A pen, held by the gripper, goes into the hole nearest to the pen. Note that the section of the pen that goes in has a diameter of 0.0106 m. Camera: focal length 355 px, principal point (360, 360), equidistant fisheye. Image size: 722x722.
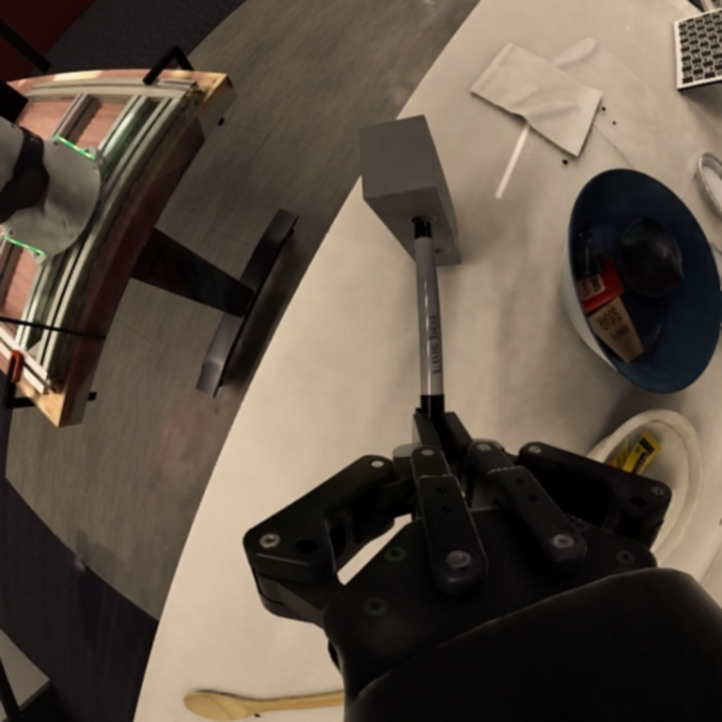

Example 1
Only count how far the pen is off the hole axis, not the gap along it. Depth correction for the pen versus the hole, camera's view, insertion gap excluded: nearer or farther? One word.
farther
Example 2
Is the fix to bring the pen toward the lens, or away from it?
Away from the lens, 2.3 mm.
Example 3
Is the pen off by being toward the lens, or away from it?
Toward the lens, 2.3 mm.
